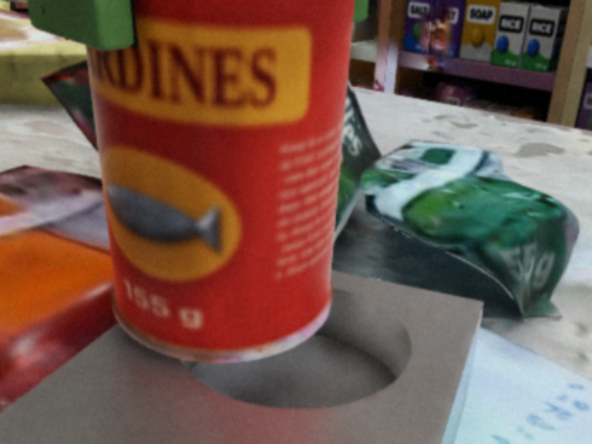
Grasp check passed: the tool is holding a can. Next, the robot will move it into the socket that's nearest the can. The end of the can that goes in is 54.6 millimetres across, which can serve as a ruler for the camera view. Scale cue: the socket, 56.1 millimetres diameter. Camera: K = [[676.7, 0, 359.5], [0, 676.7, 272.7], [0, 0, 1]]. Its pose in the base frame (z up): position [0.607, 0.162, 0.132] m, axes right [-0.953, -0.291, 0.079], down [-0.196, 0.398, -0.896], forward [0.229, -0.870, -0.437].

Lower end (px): (225, 293)
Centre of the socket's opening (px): (296, 336)
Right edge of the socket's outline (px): (410, 337)
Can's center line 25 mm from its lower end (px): (225, 206)
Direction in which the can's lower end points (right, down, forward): [-0.10, 0.83, 0.54]
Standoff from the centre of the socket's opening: 0.0035 m
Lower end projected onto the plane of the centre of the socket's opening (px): (225, 305)
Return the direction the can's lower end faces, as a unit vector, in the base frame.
[0.06, -0.11, -0.99]
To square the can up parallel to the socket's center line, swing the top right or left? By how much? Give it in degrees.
1° left
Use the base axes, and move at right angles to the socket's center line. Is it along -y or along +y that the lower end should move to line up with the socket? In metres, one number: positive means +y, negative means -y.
+0.0066
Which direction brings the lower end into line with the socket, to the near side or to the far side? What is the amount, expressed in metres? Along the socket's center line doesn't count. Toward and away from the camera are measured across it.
0.0151 m to the near side
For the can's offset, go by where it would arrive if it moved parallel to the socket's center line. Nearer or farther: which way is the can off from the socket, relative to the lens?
Farther
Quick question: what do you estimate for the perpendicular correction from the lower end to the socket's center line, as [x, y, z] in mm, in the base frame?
[-22.2, 6.6, 0.0]
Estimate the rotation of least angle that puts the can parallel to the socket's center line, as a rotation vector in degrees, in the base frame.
[6, 3, 0]
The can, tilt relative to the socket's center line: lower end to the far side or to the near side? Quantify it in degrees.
7° to the far side
